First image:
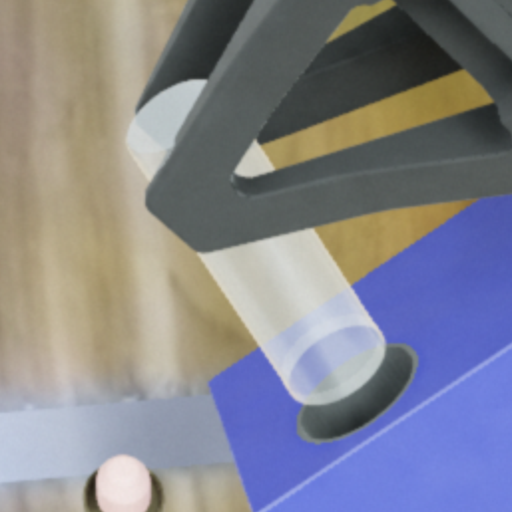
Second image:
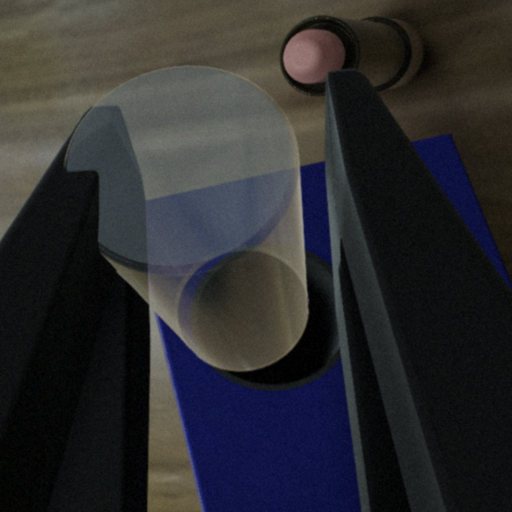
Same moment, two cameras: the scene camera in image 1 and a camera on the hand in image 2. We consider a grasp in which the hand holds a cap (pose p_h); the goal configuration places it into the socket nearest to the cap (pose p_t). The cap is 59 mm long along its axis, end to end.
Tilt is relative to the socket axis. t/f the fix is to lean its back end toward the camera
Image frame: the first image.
false

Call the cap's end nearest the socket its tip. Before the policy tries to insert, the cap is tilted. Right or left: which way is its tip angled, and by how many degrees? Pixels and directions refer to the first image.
Left, 3 degrees

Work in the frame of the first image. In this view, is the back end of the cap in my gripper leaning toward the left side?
No

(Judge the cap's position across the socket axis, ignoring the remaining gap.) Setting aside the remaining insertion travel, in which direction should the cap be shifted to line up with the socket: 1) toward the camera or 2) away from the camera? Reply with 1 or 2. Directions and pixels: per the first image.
2

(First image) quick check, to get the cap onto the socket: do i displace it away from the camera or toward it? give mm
away from the camera, 6 mm
